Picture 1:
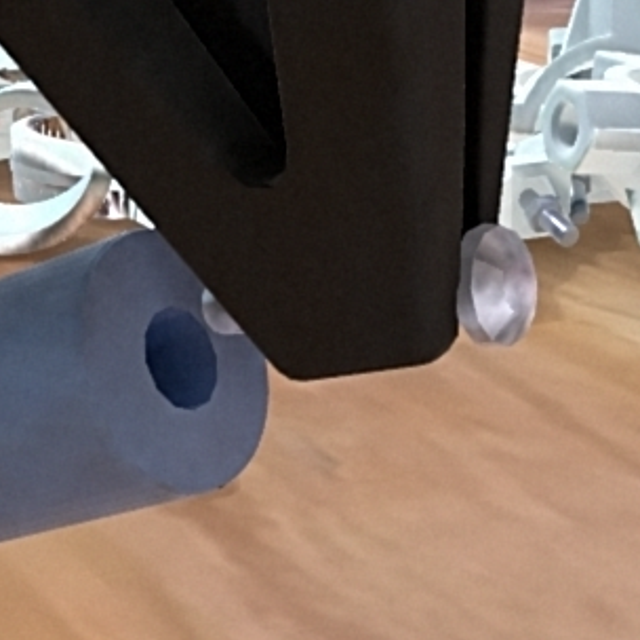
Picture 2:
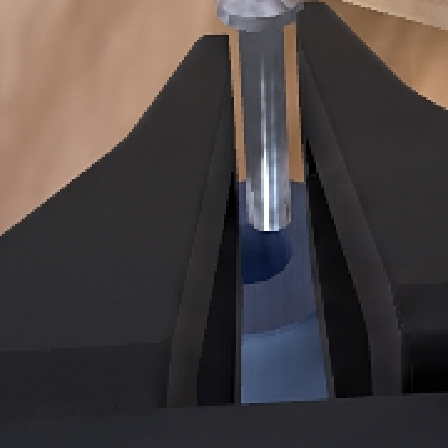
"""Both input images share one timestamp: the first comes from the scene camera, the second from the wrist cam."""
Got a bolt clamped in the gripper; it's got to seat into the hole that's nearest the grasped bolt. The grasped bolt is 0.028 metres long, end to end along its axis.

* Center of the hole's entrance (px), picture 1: (181, 358)
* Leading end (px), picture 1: (222, 305)
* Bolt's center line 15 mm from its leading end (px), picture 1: (372, 295)
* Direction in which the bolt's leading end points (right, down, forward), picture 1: [-0.83, 0.04, 0.55]
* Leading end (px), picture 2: (269, 218)
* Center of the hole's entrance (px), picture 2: (253, 252)
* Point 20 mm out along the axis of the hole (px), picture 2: (219, 119)
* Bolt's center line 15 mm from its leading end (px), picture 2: (263, 96)
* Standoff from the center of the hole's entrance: 8.5 mm
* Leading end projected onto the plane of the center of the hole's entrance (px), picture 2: (282, 273)
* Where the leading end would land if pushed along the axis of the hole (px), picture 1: (143, 330)
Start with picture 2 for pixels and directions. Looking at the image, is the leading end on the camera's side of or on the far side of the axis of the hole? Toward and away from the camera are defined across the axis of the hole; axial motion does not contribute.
Camera's side
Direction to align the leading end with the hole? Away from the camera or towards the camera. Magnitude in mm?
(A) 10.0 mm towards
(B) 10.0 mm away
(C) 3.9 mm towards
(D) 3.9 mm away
D
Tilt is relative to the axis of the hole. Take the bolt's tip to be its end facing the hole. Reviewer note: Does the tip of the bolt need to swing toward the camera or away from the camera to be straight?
The tip needs to swing 8.4° away from the camera.
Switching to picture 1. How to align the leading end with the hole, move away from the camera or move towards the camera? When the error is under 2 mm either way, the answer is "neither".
Away
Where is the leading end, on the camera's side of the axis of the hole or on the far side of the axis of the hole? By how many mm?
3.5 mm to the camera's side
